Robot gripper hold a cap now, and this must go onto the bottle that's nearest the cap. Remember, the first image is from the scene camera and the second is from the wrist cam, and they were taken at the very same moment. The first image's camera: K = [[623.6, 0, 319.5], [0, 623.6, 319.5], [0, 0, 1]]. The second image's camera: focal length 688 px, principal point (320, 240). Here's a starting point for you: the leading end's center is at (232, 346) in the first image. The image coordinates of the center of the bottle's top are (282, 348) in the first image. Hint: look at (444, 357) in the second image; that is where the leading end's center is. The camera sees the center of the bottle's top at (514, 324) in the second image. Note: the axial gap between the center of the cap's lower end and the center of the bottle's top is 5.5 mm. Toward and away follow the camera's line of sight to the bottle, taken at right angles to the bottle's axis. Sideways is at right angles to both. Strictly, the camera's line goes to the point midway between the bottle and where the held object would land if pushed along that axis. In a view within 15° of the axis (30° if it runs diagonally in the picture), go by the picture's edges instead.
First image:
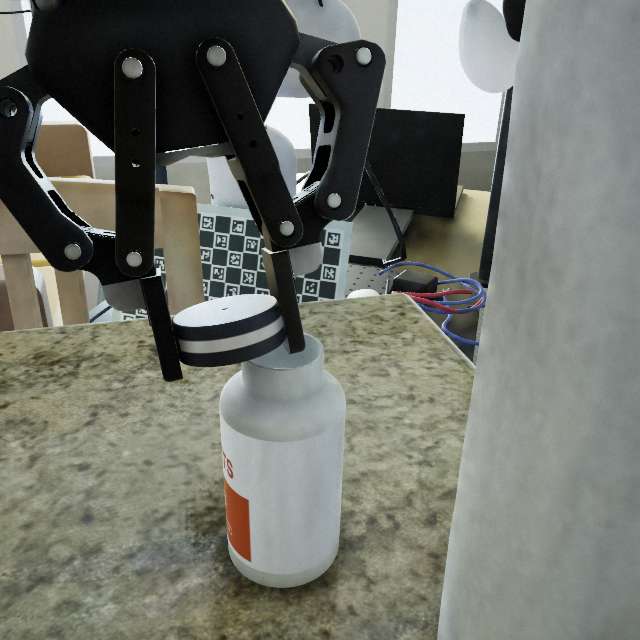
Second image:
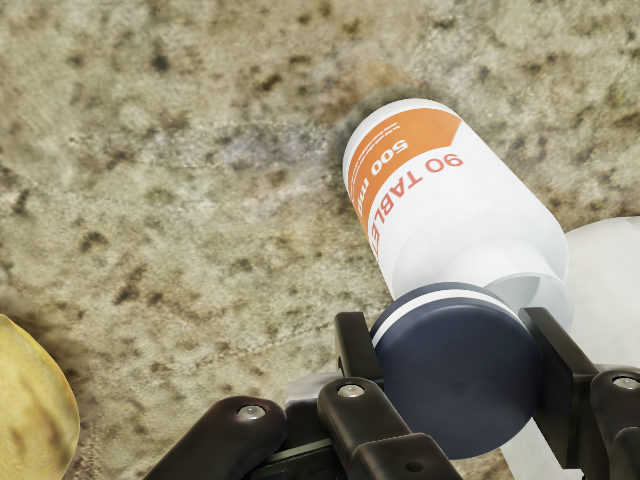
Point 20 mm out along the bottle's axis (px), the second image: (548, 378)
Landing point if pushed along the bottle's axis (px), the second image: (437, 342)

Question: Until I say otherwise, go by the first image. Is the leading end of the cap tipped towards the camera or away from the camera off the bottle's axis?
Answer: Towards
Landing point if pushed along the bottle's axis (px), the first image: (233, 359)
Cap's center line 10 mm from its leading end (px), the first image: (227, 320)
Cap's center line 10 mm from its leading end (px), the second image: (453, 377)
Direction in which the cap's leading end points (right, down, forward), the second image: [-0.03, -0.31, 0.95]

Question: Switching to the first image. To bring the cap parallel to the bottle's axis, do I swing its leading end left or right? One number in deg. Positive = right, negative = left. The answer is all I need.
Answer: -9

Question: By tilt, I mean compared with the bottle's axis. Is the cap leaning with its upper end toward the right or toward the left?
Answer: Its upper end is leaning toward the left.

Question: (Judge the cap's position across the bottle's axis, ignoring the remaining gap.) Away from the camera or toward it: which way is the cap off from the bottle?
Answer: toward

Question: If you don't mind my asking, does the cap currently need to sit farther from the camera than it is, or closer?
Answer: farther

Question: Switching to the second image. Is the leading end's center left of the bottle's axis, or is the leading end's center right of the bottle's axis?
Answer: Left

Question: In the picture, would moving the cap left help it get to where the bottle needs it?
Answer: No
